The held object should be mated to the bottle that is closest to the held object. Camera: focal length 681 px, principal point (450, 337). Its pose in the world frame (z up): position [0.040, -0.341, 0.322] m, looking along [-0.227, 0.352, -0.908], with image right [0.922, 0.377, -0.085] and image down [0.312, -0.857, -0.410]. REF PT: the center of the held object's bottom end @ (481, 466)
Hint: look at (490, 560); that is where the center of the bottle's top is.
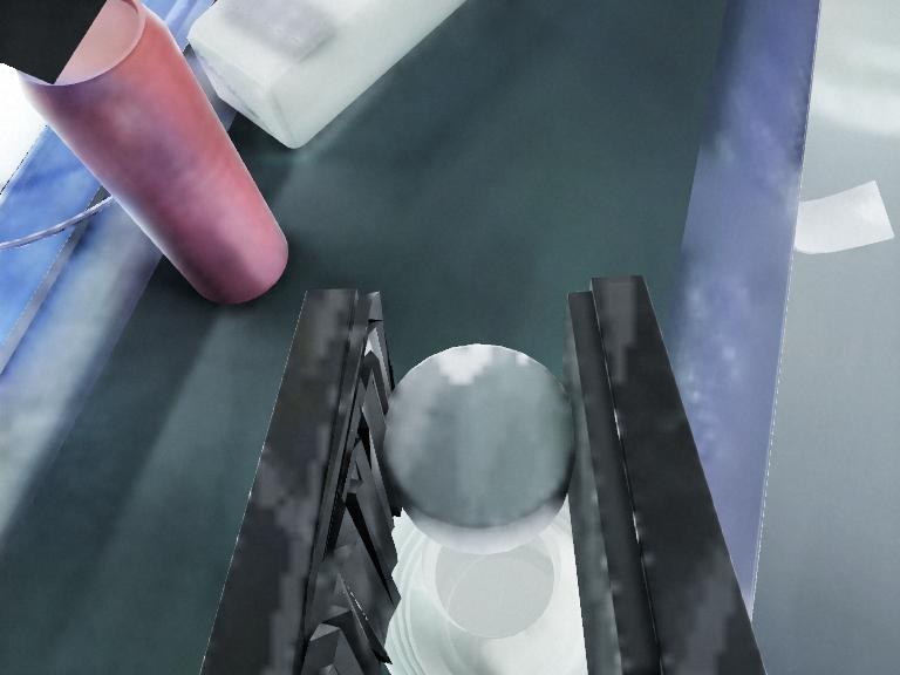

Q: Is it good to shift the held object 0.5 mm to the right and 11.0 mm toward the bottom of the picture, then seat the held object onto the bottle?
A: Not yet. Swing the held object's rear end 7° toward the bottom of the picture, pivoting on its lower end. Then make that move, and push it straight on.
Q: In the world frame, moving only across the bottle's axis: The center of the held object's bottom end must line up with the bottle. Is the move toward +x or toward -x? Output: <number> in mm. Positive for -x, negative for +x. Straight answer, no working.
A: -4.6
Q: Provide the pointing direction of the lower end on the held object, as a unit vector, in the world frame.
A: [0.04, -0.11, -0.99]
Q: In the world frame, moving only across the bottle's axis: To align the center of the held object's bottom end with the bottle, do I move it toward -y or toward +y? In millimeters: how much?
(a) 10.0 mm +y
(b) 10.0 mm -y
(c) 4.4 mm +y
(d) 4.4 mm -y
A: b
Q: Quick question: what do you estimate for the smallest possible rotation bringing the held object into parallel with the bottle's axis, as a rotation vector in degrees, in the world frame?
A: [6, 2, 0]
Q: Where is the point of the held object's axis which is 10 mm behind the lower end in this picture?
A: (478, 439)
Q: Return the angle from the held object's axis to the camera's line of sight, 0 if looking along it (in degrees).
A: 20
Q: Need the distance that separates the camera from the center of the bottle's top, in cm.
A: 11.3 cm
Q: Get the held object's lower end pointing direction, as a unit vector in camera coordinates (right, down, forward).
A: [0.08, 0.51, 0.86]
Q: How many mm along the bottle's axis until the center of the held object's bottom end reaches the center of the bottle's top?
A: Can't tell exactly when looking along the axis: roughly 10 to 23 mm. A look from the side would help.
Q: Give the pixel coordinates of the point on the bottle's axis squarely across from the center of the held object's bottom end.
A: (487, 546)
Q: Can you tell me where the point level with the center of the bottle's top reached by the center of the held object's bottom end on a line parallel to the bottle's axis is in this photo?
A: (486, 490)
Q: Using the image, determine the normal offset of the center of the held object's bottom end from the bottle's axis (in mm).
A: 11.0
